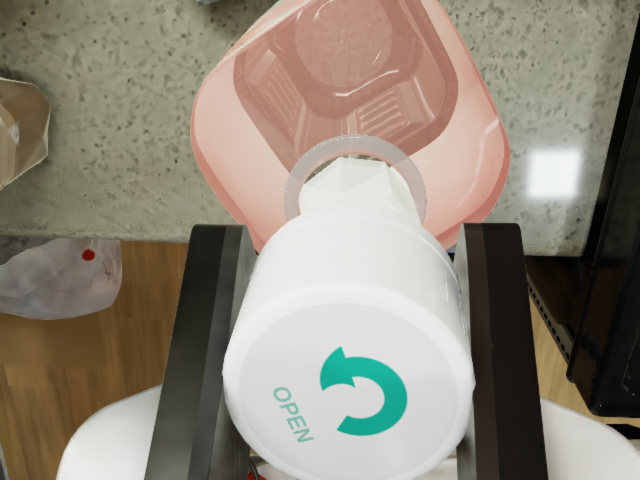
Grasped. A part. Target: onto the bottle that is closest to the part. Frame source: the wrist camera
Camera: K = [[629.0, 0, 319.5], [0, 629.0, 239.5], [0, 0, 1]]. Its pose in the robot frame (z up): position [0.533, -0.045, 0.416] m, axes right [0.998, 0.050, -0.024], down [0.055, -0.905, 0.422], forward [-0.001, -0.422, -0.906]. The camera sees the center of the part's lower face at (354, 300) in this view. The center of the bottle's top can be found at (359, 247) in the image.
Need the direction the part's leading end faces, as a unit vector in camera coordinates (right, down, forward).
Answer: [0.09, -0.42, 0.90]
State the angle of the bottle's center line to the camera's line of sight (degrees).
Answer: 26
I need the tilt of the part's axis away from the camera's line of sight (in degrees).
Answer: 30
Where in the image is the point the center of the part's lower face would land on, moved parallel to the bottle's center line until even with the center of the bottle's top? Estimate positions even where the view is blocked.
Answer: (350, 216)
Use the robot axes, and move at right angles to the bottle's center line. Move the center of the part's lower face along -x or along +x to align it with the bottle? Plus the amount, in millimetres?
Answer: 2.2 mm +x
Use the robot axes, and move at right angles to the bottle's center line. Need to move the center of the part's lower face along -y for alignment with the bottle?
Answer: Yes
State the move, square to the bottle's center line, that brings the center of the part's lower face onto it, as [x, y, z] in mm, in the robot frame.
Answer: [2.2, -6.6, 0.0]
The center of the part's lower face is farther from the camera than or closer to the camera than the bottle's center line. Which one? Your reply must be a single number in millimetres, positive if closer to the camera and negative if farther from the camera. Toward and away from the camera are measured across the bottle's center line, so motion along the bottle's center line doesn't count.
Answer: 6.8
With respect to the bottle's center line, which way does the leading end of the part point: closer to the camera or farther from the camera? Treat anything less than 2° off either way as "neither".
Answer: neither
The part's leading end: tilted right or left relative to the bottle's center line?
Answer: Right
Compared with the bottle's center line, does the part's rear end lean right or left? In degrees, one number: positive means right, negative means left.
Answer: -4
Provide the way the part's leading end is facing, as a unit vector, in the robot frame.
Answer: [0.07, 0.00, -1.00]
